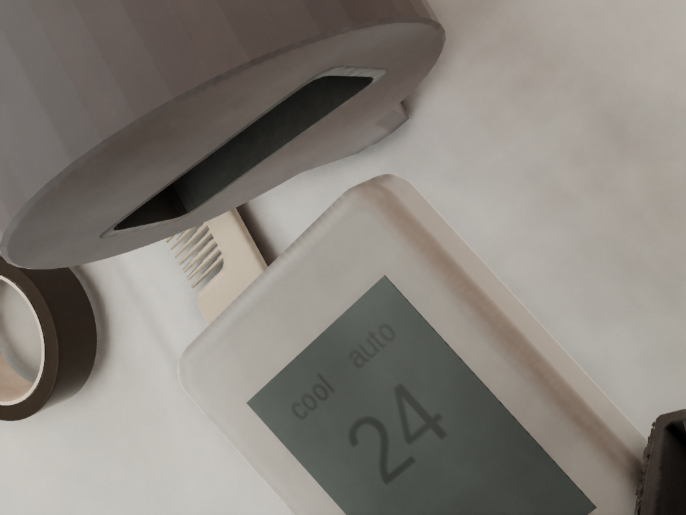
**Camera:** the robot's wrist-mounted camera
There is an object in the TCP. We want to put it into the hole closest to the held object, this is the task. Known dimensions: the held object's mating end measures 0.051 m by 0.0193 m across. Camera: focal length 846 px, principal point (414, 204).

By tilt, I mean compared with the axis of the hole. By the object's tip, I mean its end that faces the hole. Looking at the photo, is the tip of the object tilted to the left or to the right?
To the left.

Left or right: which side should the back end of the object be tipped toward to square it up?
Left

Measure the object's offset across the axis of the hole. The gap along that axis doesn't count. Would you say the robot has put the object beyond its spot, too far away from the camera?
No

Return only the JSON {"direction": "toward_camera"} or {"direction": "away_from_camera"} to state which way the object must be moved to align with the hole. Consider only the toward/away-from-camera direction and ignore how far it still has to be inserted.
{"direction": "away_from_camera"}

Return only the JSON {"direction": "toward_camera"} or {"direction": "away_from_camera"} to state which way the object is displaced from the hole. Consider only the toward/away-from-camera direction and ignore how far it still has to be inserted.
{"direction": "toward_camera"}

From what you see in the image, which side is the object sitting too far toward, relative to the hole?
The left
